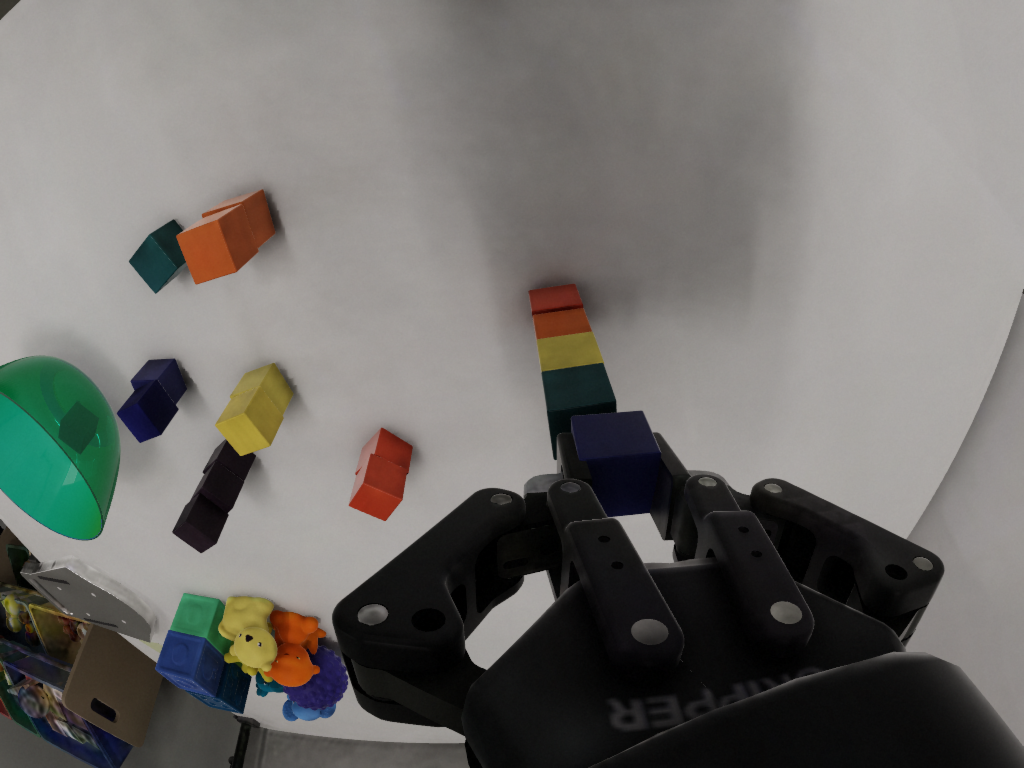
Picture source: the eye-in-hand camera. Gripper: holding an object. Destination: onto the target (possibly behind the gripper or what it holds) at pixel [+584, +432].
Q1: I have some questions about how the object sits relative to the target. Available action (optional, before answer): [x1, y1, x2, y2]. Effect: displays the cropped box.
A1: [460, 310, 660, 510]
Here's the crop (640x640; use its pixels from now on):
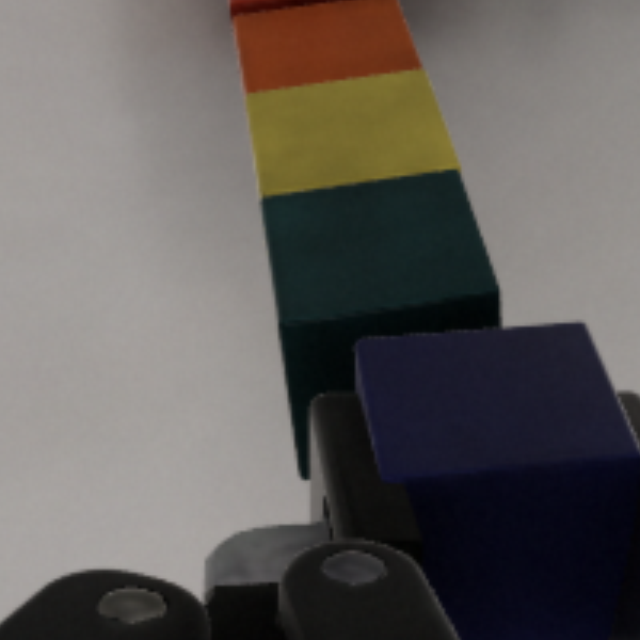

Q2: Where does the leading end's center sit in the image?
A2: (469, 423)

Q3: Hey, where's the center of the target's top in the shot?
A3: (397, 391)

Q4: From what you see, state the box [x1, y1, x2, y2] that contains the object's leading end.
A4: [353, 317, 587, 522]

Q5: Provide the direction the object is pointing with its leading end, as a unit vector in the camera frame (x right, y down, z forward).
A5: [0.00, -0.47, 0.88]

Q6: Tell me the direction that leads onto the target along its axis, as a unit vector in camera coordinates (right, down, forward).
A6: [-0.04, -0.58, 0.81]

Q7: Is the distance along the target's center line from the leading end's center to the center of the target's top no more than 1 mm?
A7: No

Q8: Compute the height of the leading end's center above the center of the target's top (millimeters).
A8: 8.5 mm

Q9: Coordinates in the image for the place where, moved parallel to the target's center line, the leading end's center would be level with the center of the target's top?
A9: (455, 374)

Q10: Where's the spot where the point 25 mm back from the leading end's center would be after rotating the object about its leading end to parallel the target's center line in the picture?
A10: (514, 590)

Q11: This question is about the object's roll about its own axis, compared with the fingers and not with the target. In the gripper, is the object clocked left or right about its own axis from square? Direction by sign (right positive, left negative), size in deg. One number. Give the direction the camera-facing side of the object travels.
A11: -5

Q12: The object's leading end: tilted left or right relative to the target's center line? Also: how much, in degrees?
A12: 0°

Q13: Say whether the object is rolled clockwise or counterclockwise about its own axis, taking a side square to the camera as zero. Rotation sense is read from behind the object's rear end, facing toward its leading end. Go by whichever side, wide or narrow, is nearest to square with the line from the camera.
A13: Clockwise

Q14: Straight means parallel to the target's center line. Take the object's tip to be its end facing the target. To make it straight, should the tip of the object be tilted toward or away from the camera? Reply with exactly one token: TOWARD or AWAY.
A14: TOWARD

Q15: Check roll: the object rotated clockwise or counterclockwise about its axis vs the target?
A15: Clockwise

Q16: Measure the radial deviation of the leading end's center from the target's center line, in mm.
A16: 7.1 mm
